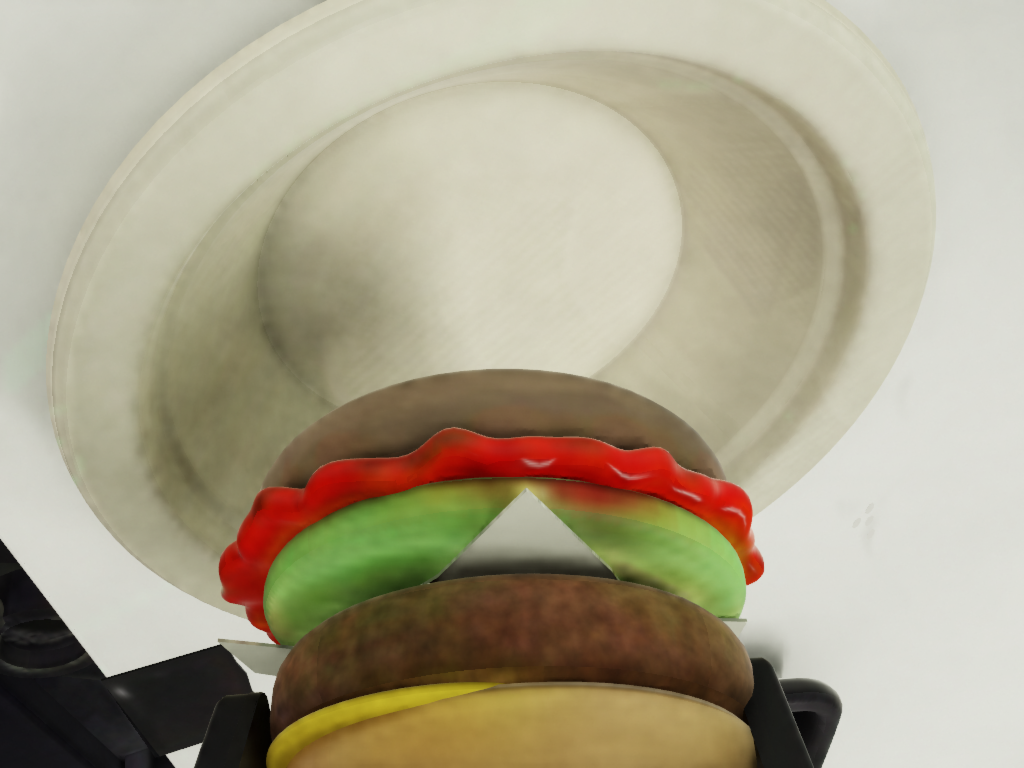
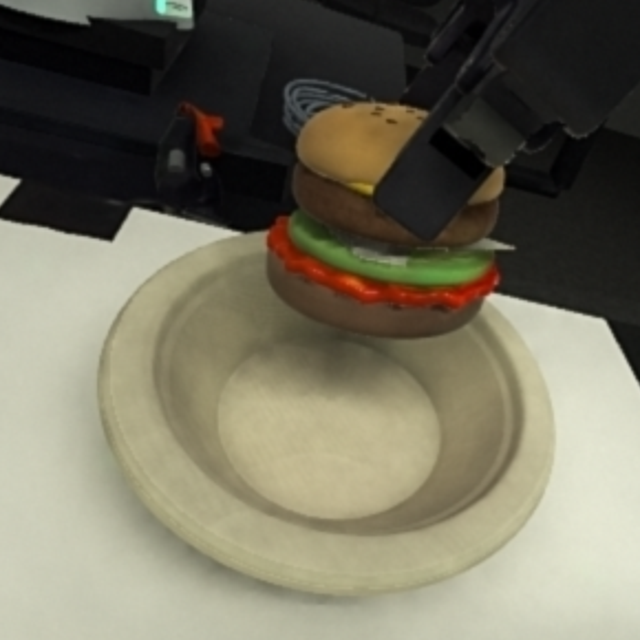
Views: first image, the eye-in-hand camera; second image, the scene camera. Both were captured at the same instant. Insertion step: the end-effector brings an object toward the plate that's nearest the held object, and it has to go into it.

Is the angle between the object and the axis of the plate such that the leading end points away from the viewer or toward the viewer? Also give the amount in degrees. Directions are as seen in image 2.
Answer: 12° toward
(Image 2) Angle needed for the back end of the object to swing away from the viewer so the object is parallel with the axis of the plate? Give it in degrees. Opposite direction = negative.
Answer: -12
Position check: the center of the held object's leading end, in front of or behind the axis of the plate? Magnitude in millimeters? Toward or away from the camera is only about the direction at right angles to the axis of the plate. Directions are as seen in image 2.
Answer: 13.6 mm behind
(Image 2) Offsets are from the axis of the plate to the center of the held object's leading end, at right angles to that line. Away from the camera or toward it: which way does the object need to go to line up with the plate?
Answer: toward
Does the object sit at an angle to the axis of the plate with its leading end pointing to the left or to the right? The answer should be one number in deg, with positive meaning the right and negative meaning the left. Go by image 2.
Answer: 9
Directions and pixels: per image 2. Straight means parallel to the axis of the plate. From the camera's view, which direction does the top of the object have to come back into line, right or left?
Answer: Right
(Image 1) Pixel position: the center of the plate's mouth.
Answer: [537, 389]
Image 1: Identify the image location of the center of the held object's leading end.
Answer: [493, 493]
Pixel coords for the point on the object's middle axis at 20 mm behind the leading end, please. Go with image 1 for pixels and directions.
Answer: [496, 607]
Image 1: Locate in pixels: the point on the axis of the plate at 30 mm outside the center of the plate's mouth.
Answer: [588, 518]
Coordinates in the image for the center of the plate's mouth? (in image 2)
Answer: [357, 361]
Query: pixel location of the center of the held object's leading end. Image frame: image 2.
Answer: [375, 293]
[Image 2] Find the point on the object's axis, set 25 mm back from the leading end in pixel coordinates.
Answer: [386, 226]
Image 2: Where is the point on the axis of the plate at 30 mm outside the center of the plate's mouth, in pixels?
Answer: [379, 297]
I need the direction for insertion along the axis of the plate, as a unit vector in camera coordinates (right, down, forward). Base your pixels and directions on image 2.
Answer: [-0.33, 0.75, 0.58]
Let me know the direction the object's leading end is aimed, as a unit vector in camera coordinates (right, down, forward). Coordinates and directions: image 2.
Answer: [-0.19, 0.89, 0.41]
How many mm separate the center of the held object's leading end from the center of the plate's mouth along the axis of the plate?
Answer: 21.2 mm
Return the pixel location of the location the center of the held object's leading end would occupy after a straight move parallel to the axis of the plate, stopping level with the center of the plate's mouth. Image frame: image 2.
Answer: [361, 336]
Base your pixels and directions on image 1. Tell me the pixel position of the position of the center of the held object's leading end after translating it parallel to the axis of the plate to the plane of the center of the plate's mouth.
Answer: [463, 403]
